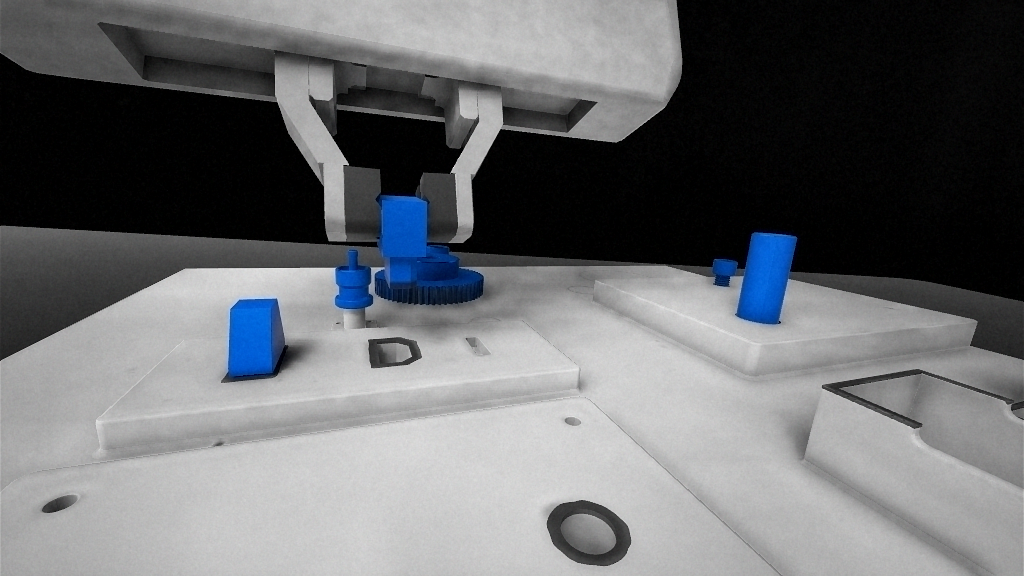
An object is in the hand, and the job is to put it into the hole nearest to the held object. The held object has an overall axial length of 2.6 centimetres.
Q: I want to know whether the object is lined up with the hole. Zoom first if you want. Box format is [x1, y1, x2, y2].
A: [330, 170, 560, 400]
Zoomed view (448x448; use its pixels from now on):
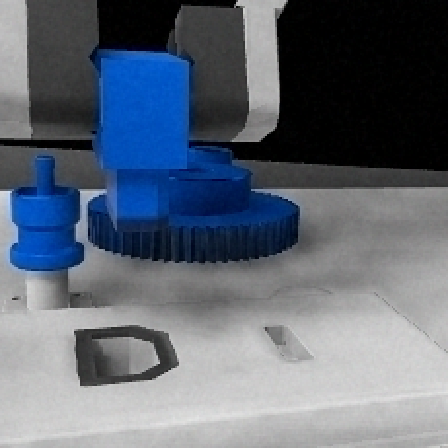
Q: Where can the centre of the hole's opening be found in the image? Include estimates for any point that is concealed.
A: (125, 352)
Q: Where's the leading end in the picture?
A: (137, 217)
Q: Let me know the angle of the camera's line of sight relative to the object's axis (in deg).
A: 75
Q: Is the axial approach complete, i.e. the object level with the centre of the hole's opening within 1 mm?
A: no
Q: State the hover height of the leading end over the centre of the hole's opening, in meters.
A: 0.022
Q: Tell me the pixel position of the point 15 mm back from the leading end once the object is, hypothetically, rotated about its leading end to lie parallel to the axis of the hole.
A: (136, 125)
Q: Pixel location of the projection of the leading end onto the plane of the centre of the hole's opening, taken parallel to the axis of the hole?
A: (137, 342)
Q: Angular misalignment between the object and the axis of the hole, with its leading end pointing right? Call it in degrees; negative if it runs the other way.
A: 0
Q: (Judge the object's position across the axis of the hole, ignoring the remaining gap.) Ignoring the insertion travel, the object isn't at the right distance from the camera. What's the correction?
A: Bring it closer to the camera.
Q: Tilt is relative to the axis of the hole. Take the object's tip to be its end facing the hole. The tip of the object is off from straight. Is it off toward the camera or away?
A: away
